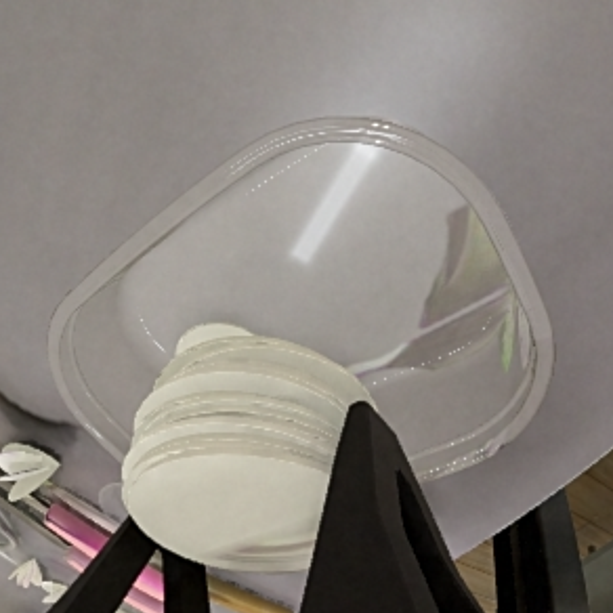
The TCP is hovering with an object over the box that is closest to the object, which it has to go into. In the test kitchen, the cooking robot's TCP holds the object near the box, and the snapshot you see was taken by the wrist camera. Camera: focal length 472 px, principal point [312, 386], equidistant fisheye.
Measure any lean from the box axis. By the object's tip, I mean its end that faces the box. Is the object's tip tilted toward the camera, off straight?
Yes.
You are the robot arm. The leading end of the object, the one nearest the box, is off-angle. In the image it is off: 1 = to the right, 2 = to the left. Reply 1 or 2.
2
